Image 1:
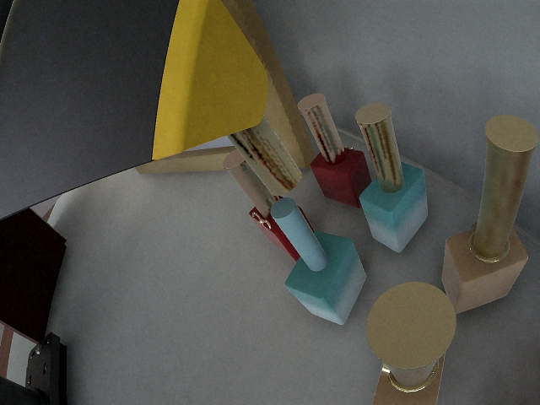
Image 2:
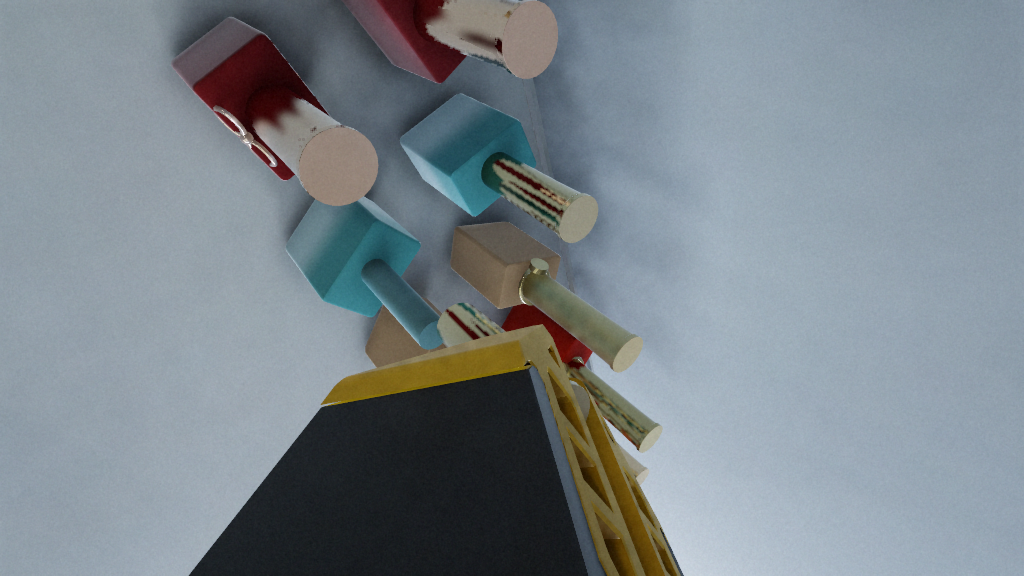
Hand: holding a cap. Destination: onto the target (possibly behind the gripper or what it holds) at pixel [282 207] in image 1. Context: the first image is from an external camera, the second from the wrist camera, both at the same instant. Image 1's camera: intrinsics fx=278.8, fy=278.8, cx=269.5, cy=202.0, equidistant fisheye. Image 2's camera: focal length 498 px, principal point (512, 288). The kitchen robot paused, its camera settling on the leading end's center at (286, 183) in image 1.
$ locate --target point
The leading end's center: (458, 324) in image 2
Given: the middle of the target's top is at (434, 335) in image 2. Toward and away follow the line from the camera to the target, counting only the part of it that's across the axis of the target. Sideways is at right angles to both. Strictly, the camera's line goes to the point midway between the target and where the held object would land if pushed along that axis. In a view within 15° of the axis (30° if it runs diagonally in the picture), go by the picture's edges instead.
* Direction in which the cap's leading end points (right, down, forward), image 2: [-0.52, -0.34, 0.78]

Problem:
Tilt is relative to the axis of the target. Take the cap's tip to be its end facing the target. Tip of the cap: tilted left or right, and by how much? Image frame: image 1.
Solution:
Right by 4°

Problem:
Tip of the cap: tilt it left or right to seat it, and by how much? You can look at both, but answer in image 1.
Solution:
Left by 4°
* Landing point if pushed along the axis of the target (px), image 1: (292, 193)

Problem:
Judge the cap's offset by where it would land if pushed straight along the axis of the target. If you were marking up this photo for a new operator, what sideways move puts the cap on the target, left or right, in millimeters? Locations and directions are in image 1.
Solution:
Left, 5.5 mm

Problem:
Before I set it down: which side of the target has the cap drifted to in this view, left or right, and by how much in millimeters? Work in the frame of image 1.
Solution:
Right, 5.5 millimeters
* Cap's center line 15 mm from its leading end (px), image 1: (261, 148)
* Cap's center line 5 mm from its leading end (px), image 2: (467, 332)

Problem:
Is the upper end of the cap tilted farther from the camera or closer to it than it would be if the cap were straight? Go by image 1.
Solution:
farther

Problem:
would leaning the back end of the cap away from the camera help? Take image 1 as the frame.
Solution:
no
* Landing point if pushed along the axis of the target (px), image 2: (448, 314)
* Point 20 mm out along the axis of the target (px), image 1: (254, 165)

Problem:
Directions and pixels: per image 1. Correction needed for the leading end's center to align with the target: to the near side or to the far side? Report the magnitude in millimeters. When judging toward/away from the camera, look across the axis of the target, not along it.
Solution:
3.9 mm to the near side
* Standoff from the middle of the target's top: 5.1 mm

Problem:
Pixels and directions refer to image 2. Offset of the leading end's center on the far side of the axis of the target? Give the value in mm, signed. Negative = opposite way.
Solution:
-1.9

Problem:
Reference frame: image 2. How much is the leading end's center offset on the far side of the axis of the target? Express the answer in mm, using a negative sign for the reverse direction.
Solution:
-1.9
